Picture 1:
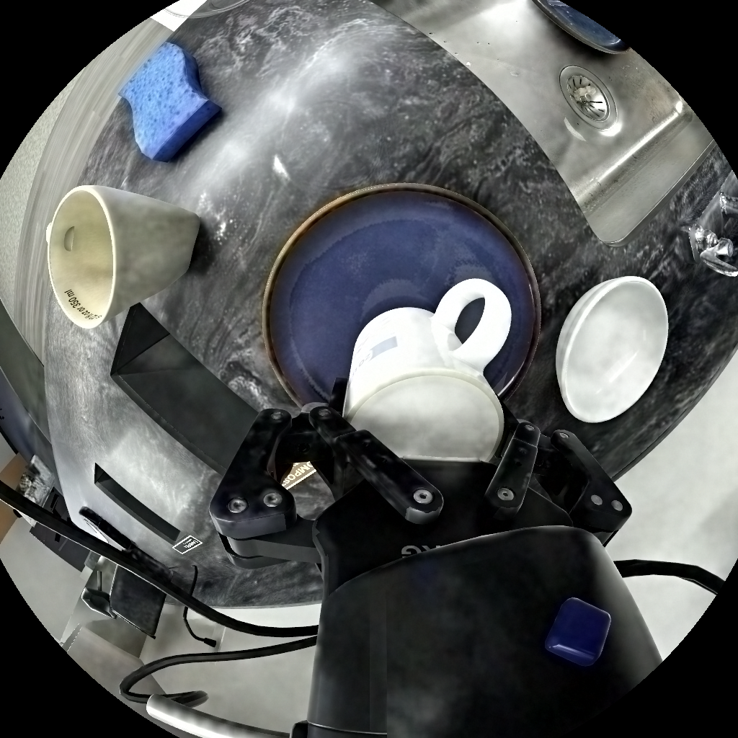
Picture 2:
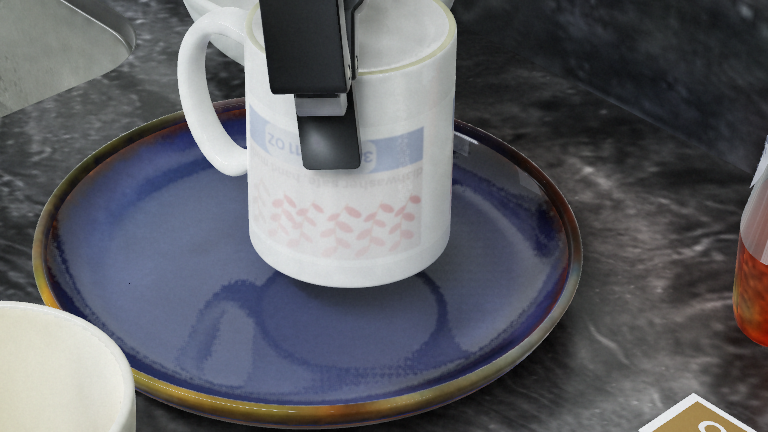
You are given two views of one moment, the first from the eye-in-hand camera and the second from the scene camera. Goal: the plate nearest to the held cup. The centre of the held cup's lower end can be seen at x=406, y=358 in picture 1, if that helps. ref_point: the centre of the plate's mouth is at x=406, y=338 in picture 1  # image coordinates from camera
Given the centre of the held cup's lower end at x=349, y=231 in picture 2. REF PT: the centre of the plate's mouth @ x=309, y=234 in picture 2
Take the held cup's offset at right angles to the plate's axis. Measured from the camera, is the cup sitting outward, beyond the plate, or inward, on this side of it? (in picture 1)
Outward
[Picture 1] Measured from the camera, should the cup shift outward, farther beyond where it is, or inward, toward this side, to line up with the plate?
Inward
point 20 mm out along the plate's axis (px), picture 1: x=408, y=348
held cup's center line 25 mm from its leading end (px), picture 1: x=410, y=374
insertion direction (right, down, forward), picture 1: [0.04, -0.47, 0.88]
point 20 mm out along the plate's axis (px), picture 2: x=309, y=193
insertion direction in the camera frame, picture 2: [-0.02, 0.82, 0.57]
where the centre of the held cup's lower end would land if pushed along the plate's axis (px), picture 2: x=349, y=233
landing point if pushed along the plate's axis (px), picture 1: x=406, y=358
